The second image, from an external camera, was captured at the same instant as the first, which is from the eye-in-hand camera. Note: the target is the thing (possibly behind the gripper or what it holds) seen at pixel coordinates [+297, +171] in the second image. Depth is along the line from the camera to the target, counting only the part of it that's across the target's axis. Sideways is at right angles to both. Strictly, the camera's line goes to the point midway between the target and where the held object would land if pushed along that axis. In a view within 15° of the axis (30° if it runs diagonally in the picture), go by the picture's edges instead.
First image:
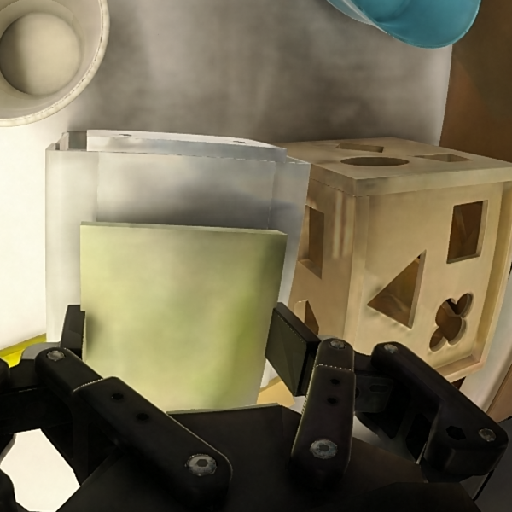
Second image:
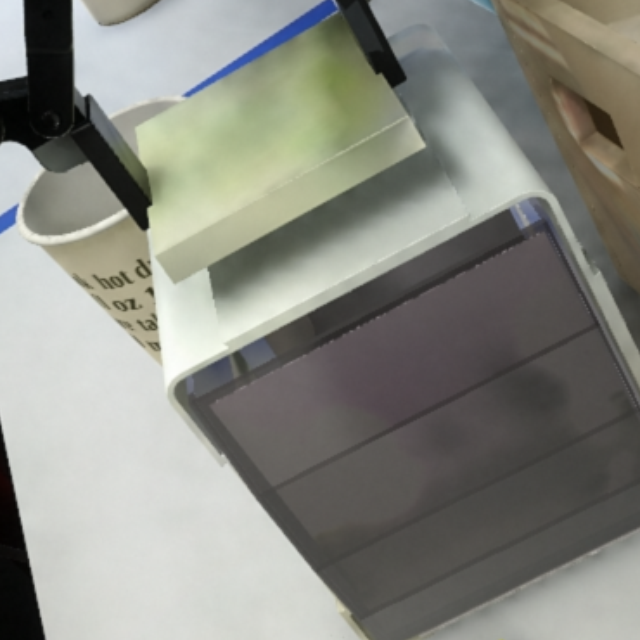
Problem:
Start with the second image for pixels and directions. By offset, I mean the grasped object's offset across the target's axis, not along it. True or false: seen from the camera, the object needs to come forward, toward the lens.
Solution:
False

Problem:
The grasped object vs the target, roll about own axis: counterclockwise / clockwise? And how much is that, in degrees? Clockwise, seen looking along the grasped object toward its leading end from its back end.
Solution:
1.2° counterclockwise

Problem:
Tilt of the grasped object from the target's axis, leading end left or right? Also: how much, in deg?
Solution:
0.8° right

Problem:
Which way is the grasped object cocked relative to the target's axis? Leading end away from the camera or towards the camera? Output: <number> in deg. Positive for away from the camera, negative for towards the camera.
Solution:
-1.4

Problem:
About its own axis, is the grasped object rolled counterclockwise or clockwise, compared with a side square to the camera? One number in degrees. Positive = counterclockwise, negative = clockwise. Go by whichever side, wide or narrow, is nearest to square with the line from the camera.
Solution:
-5.8

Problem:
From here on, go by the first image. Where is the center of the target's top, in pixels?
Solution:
(175, 284)

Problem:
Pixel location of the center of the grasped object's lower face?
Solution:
(176, 321)

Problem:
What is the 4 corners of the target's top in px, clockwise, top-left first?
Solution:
(87, 136), (278, 147), (237, 393), (81, 396)

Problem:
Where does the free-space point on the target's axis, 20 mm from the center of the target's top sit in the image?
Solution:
(185, 305)

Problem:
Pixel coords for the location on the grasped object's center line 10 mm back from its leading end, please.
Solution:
(181, 333)

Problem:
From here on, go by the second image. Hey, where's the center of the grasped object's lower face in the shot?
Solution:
(273, 149)

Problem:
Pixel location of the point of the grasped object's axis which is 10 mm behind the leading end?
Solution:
(256, 123)

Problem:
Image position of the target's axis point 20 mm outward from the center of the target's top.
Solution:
(266, 121)

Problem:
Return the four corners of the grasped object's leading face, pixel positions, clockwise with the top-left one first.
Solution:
(152, 152), (354, 33), (426, 146), (175, 290)

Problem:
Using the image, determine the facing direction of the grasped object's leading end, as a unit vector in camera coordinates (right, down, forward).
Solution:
[0.48, 0.74, 0.48]

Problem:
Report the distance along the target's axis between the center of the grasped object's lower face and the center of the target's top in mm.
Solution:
15.7 mm

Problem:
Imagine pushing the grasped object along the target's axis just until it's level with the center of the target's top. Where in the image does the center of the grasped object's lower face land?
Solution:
(298, 189)

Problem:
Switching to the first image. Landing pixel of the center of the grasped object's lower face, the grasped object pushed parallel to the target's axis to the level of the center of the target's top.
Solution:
(169, 304)
